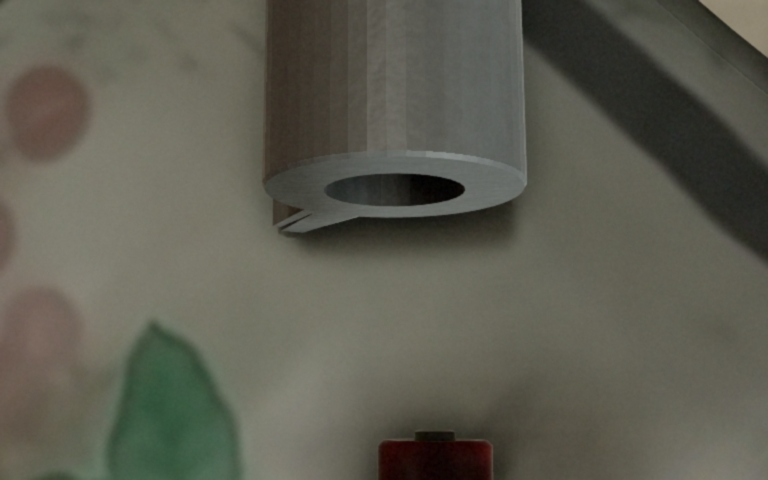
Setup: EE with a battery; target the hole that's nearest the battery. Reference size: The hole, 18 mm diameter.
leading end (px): (434, 429)
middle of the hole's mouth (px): (394, 191)
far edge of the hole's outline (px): (395, 206)
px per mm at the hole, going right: 7.8
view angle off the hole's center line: 77 degrees
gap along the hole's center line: 30 mm
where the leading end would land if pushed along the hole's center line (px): (431, 193)

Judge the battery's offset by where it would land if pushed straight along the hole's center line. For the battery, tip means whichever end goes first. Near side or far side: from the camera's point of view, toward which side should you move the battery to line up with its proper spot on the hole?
Near side

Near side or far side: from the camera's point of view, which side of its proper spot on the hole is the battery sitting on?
Far side

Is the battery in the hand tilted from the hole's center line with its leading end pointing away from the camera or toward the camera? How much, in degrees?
0 degrees

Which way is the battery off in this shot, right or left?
It's off to the right.

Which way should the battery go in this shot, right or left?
It should go left.
